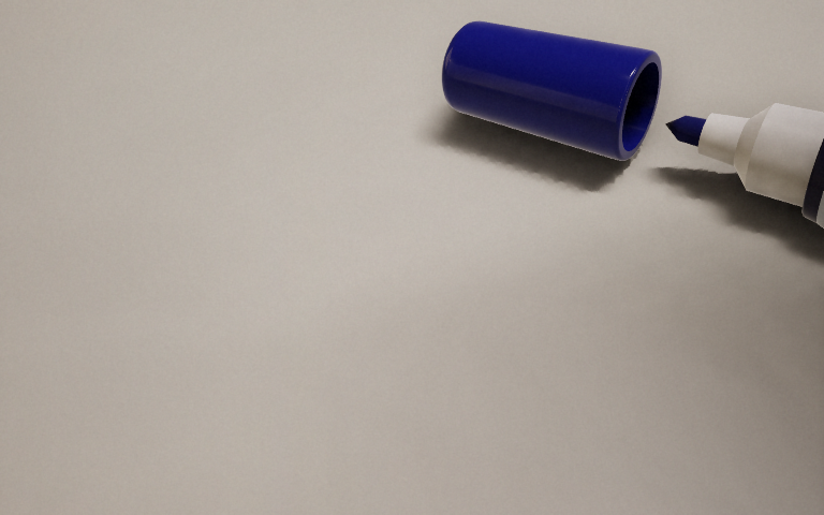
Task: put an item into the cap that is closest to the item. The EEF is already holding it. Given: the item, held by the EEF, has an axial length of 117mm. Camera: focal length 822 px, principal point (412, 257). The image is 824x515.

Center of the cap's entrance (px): (640, 107)
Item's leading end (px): (665, 123)
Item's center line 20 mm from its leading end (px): (787, 153)
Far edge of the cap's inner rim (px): (653, 110)
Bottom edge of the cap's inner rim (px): (628, 151)
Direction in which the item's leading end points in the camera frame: [-0.82, -0.31, 0.48]
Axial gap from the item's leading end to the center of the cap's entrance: 4.8 mm
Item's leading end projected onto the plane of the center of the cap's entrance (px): (638, 117)
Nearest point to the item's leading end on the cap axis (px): (668, 114)
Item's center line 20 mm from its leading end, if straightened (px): (787, 153)

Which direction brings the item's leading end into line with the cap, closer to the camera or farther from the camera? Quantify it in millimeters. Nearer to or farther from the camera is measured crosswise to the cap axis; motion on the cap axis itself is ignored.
Closer, 0.1 mm
